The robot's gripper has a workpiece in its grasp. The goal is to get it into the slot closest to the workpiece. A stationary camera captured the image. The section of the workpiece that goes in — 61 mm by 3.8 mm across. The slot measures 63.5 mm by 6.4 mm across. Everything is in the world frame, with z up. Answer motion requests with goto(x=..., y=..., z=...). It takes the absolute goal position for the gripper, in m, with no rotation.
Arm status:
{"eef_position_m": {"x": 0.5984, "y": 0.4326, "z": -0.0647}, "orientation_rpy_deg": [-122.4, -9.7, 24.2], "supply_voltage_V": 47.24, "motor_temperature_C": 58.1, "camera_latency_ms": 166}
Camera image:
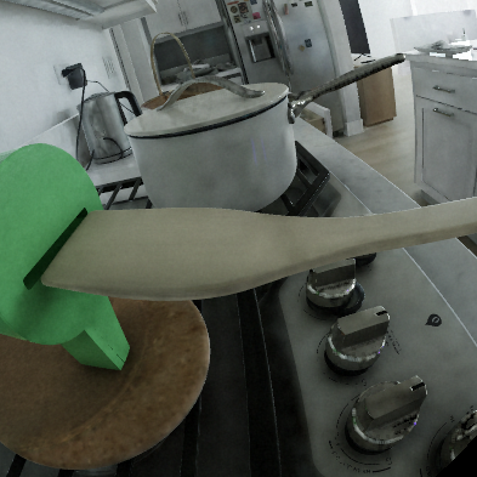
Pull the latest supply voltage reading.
47.24 V

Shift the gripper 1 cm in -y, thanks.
goto(x=0.5984, y=0.4226, z=-0.0647)
